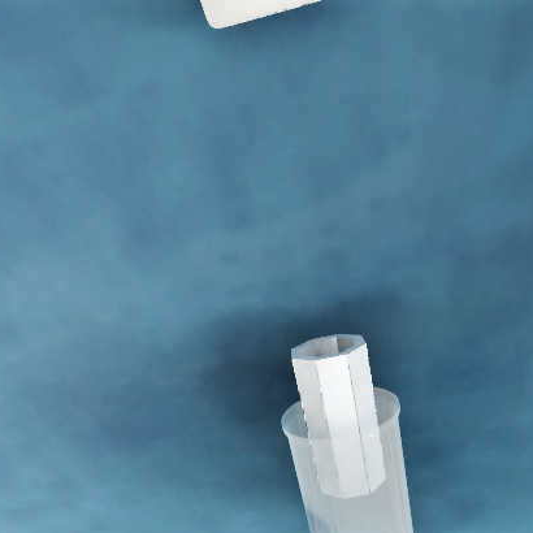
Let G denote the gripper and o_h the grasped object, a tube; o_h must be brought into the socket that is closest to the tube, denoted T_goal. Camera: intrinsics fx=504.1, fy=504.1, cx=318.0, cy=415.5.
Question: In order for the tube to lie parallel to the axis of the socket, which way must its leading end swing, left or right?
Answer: left

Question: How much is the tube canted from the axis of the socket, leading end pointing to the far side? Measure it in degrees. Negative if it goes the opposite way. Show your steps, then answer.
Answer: If it were straight, the tube would be seen about 120° from end-on
It's seen about 107° from end-on
Its tail end leans 120 - 107 = 13° to the near side, so its leading end points to the far side
So: +13
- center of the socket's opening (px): (277, 11)
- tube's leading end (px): (327, 346)
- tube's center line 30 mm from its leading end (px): (356, 504)
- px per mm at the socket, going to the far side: 0.3
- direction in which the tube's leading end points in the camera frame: [-0.18, -0.89, -0.41]
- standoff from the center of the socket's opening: 40.9 mm
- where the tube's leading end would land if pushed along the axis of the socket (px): (249, 19)
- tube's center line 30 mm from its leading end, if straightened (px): (359, 478)
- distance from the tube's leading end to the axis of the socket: 3.1 mm
